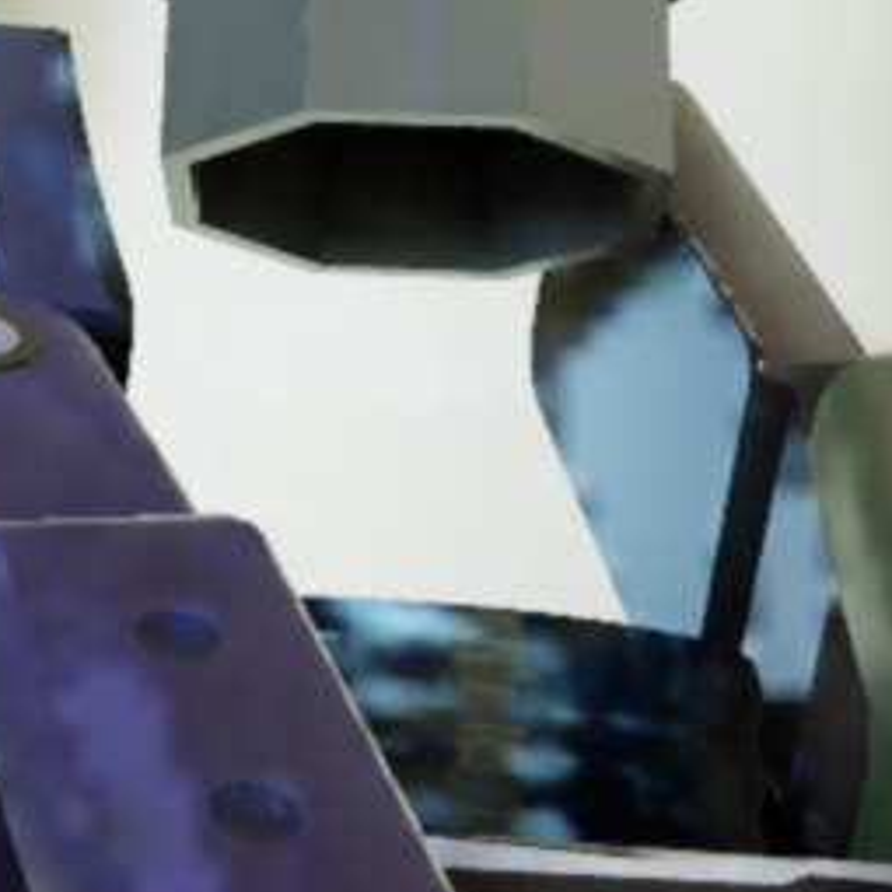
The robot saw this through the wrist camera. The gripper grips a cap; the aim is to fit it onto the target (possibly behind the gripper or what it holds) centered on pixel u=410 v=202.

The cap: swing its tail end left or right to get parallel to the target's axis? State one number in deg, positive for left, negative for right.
0
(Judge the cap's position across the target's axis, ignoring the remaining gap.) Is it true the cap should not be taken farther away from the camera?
Yes
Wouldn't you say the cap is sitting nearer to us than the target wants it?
No
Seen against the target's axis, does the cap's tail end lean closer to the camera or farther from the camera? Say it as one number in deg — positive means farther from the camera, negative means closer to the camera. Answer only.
+4
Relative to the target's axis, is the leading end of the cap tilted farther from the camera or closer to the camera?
closer
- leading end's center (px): [409, 646]
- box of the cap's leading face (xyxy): [74, 593, 761, 691]
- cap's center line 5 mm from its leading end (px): [407, 754]
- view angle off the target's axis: 71°
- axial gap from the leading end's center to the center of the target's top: 22.3 mm
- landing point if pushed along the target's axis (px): [412, 207]
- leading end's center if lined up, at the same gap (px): [406, 642]
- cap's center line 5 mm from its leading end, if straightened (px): [408, 753]
